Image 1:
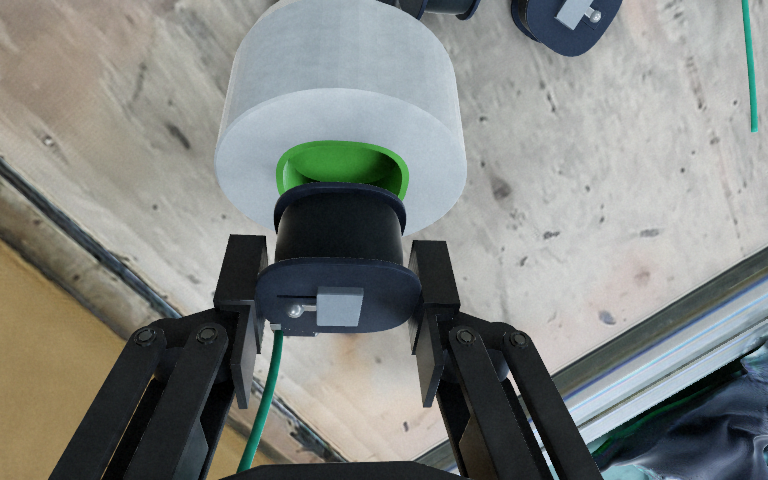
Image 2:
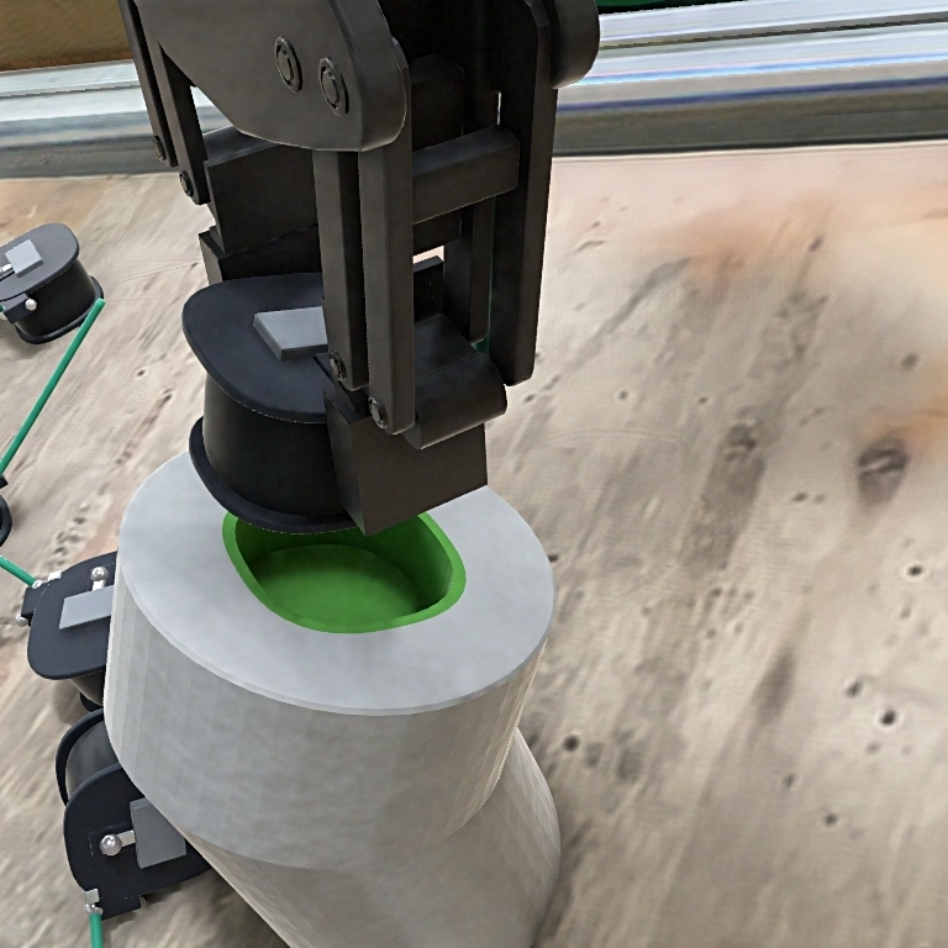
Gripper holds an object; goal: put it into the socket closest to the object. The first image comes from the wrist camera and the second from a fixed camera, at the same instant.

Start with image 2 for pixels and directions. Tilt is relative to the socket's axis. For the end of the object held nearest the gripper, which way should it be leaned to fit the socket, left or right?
right
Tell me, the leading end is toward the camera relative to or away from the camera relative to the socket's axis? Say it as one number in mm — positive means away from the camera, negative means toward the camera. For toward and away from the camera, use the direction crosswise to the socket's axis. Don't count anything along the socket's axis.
-6.1
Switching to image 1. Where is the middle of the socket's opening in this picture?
(342, 185)
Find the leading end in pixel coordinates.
(340, 222)
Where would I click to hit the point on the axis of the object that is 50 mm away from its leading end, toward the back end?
(334, 443)
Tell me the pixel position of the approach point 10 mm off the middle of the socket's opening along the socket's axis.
(341, 215)
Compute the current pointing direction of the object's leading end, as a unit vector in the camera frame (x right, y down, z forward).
[-0.03, -0.85, 0.53]
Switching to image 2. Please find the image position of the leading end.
(303, 464)
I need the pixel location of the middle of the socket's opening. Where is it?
(345, 550)
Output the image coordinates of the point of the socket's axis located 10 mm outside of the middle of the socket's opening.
(356, 500)
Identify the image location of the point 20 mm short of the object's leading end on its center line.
(321, 346)
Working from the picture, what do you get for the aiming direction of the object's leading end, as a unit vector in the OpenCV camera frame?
[-0.19, 0.80, 0.57]
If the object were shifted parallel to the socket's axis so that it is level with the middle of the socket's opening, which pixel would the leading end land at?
(284, 563)
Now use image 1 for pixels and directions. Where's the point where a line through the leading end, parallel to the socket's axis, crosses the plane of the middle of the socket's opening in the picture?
(342, 160)
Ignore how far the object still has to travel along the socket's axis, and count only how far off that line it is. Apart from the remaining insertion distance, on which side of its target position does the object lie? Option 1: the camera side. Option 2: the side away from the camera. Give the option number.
1
